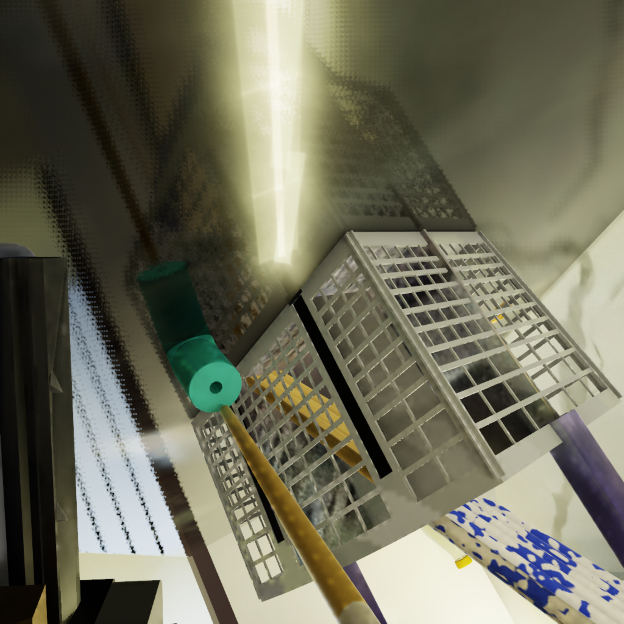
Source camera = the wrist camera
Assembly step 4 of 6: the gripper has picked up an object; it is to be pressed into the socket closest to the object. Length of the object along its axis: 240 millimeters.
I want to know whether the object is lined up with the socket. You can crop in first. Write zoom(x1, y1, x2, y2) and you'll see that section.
zoom(170, 360, 270, 460)
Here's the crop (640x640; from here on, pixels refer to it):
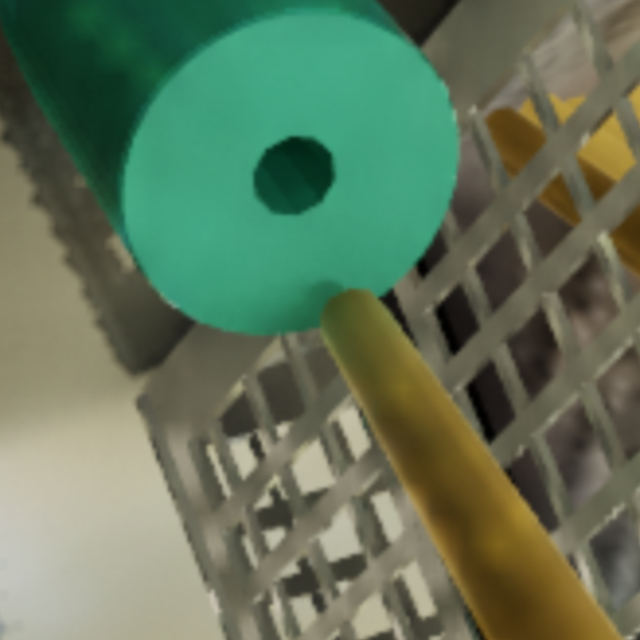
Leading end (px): (350, 316)
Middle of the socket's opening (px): (294, 175)
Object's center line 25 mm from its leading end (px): (420, 428)
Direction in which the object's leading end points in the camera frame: [-0.33, -0.12, 0.94]
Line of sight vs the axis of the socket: 28.2°
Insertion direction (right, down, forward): [-0.43, -0.26, 0.86]
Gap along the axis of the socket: 3.7 mm
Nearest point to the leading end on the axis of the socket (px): (309, 196)
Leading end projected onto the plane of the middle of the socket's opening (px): (335, 294)
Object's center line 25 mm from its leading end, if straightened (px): (464, 477)
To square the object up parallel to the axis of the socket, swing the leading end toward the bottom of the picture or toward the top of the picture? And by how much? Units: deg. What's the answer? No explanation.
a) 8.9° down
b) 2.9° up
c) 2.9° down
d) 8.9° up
d
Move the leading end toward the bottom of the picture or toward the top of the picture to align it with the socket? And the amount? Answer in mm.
Up, 9.8 mm
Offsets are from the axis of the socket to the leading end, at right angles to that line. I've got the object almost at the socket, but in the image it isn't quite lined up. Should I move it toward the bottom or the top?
top
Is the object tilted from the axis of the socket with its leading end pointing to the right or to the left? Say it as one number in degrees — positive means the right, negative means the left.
+6.1
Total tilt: 10.8°
